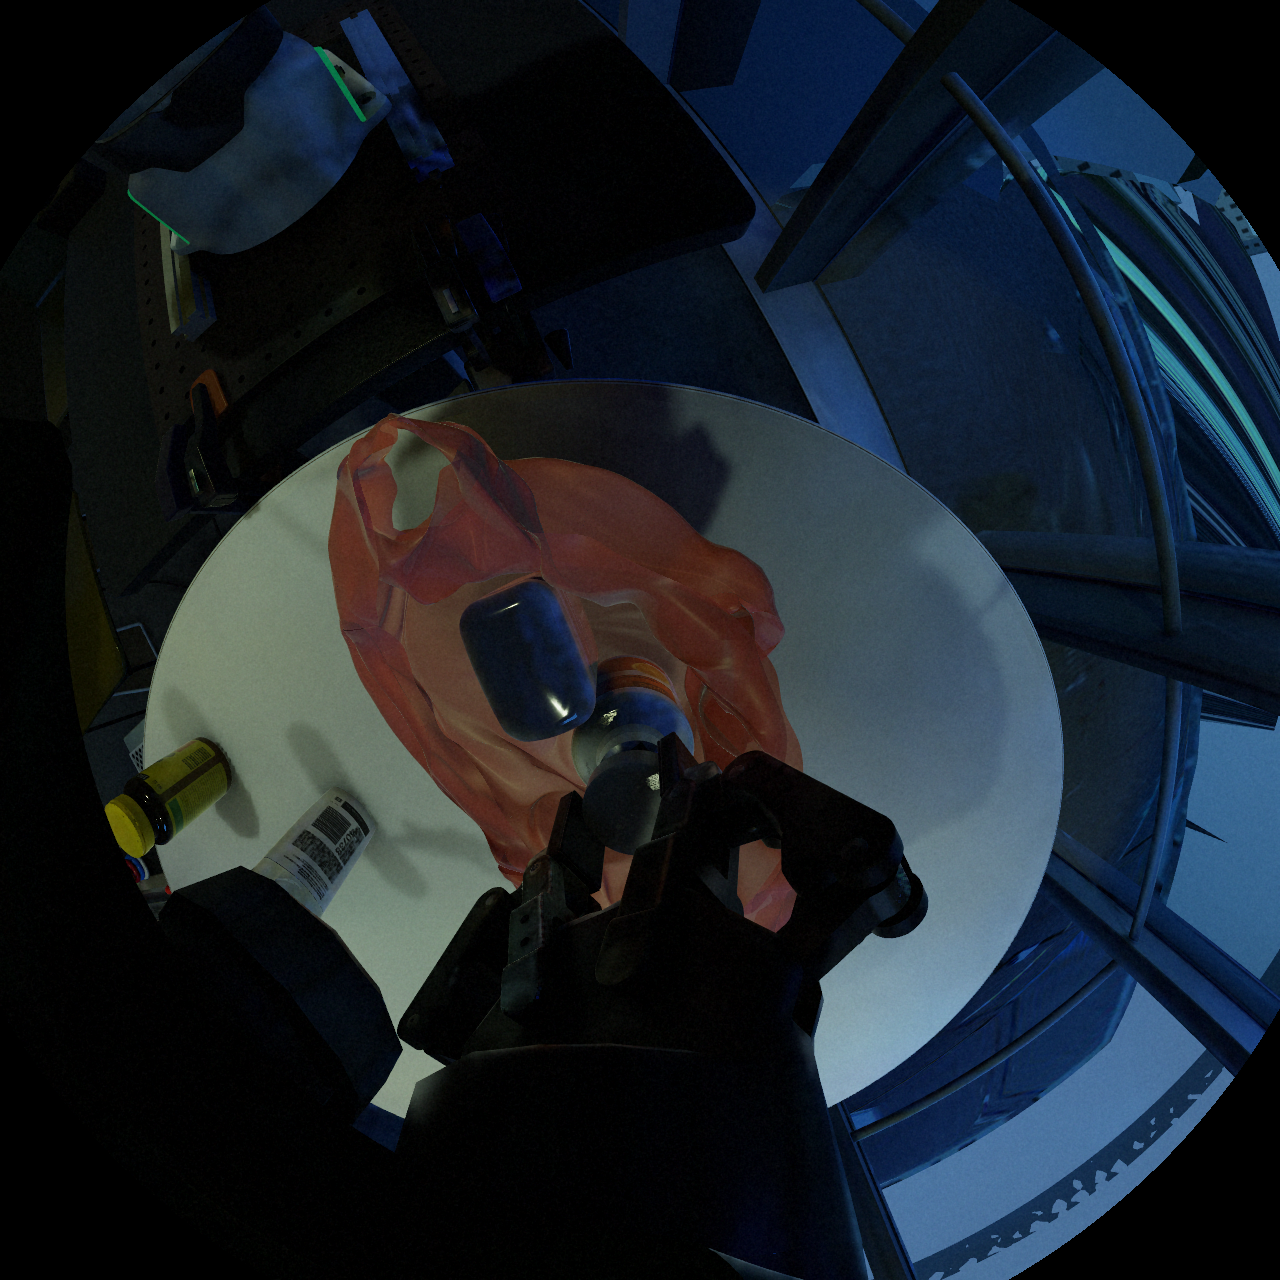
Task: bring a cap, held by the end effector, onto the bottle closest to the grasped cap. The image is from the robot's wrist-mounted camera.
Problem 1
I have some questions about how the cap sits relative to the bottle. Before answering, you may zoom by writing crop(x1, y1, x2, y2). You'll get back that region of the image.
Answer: crop(590, 720, 750, 880)
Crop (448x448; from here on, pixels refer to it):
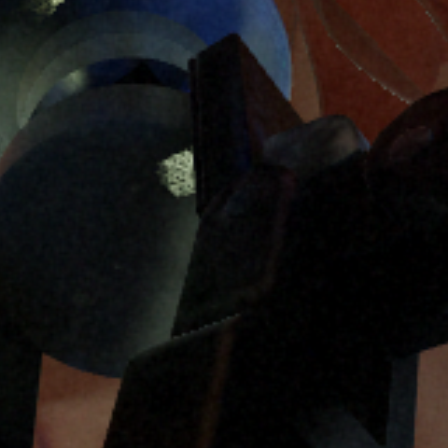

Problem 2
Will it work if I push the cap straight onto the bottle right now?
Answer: No. Tilt the cap's back end 6° to the right, pivoting on its leading end. Then push it straight on.
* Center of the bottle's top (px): (128, 153)
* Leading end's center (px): (135, 216)
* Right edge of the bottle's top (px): (235, 139)
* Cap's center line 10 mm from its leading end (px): (131, 254)
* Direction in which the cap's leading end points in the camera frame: [0.05, -0.21, 0.98]
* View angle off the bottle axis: 28°
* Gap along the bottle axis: 18.4 mm
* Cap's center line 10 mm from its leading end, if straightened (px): (140, 255)
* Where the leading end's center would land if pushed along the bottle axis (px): (127, 152)
